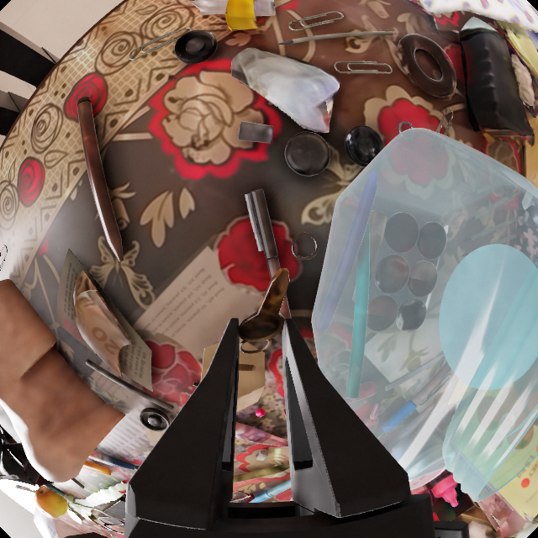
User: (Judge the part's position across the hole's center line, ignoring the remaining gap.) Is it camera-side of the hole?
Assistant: No.
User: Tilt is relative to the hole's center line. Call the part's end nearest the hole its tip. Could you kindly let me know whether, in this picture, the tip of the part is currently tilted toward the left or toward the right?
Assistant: The tip is tilted toward the left.
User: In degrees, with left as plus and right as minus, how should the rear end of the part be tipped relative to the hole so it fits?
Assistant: +6°
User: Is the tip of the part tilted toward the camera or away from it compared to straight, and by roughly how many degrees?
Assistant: Toward the camera, 7°
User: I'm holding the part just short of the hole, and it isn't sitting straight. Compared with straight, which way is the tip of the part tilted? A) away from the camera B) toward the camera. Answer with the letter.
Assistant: B
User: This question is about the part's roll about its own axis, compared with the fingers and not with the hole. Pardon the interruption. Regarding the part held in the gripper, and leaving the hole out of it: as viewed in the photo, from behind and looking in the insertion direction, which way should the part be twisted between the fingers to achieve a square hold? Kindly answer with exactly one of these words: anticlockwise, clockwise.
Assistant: clockwise
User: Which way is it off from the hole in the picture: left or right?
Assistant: Right
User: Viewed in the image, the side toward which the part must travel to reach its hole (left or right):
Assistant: Left
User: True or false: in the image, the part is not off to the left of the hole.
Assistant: True
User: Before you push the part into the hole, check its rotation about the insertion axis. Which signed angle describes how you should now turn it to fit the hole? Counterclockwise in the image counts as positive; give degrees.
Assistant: -12°
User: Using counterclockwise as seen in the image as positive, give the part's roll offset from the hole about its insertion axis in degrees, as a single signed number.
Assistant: 12
